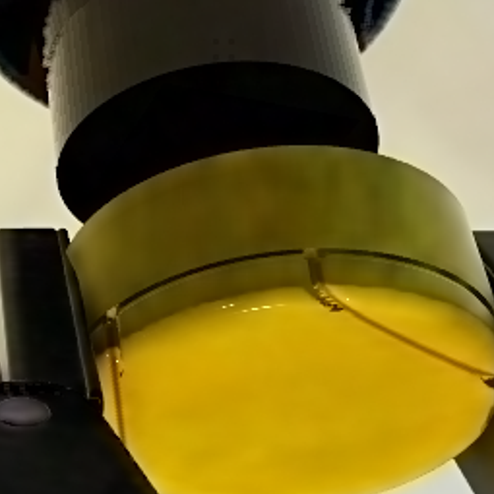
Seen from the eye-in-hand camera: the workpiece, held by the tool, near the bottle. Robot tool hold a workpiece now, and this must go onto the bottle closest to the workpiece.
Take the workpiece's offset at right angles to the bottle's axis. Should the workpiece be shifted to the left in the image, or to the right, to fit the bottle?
It should be shifted to the left.
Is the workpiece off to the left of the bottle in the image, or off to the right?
It's off to the right.
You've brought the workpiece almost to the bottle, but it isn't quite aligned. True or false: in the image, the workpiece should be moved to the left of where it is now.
True
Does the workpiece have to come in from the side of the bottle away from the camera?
Yes
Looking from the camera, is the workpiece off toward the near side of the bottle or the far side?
Far side
